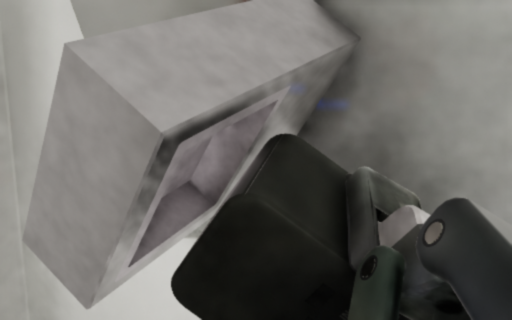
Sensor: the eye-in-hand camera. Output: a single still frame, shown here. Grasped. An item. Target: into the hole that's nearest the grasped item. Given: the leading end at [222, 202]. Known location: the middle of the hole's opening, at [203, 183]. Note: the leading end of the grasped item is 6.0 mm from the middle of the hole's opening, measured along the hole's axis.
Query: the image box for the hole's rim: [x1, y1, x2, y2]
[127, 98, 279, 268]
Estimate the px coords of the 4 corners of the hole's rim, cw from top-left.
[183, 150], [279, 98], [215, 204], [127, 268]
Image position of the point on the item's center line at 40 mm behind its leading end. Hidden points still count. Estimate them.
[329, 280]
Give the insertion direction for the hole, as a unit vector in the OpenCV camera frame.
[-0.73, -0.65, 0.21]
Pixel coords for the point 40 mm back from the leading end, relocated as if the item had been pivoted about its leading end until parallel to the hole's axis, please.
[323, 296]
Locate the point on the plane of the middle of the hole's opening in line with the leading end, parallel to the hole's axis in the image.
[208, 189]
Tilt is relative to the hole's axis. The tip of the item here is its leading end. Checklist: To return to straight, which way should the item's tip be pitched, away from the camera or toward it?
The tip should be pitched 12° away from the camera.
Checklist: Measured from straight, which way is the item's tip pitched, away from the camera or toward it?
The tip is pitched 12° toward the camera.
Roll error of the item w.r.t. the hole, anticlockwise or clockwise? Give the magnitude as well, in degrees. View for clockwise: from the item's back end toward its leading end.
Clockwise, 8°
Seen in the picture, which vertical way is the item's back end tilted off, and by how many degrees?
Up, 7°
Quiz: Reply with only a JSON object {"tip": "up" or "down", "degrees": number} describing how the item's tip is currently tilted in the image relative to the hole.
{"tip": "down", "degrees": 7}
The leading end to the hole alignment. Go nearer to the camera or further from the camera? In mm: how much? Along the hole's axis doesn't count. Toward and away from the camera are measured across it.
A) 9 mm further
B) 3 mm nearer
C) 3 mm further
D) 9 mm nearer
D
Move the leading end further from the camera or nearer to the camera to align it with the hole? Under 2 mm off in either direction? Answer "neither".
Nearer
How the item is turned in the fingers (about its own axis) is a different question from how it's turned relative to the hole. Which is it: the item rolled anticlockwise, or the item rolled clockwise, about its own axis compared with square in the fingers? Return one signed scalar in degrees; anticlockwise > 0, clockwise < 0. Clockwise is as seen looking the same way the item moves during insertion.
1
